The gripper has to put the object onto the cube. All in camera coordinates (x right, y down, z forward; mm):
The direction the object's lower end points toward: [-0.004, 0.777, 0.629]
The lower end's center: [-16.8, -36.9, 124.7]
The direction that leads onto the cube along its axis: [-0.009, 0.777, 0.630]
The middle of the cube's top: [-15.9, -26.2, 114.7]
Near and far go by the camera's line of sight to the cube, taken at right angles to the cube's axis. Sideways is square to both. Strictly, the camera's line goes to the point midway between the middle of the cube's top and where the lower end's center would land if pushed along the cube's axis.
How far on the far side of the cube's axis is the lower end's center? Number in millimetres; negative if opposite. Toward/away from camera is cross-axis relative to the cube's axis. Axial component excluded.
14.5

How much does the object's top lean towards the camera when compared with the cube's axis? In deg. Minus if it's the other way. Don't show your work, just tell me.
0

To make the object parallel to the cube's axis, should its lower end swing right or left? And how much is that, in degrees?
0°

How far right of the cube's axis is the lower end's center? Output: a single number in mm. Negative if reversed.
1.1
